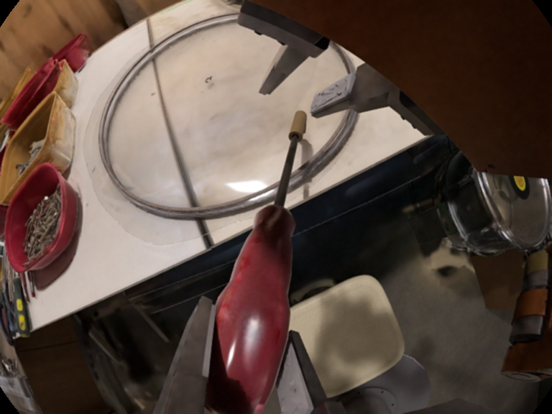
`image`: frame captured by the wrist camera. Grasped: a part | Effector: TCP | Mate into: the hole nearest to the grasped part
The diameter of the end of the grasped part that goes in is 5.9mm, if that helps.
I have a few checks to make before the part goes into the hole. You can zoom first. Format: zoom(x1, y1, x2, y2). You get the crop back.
zoom(230, 110, 330, 210)
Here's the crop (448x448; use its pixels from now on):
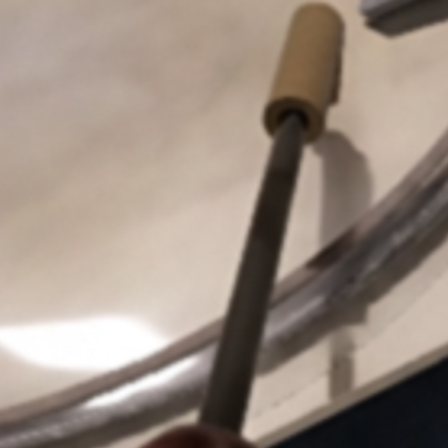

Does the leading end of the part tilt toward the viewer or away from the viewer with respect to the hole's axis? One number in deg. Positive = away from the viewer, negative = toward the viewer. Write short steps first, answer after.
Leading end at (295,117)
50 mm back along its center line: (259,264)
If it were straight, that would be at (250,294)
The difference has a component of 29.2 px toward the viewer
At about 4.62 px/mm, that's 29.2 / 4.62 = 6.3 mm
Its tail end leans asin(6.3 / 50) = 7° that way, so its leading end points away from the viewer
Answer: 7

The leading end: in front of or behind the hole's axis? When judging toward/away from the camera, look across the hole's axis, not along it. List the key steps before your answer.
Leading end at (295,117), hole at (293,122)
Gap along the axis ≈ 1.0 mm
Pushed straight in, it lands at (295,114)
Its miss has a component of 8.2 px toward the viewer
Scale that way ≈ 4.18 px/mm
Offset = 8.2 / 4.18 = 2.0 mm
Answer: in front

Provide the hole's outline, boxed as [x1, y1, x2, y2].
[275, 108, 310, 136]

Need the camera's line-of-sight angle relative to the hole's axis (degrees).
35°

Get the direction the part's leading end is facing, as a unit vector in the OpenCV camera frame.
[0.18, -0.70, 0.69]

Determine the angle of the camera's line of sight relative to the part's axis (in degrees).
28°
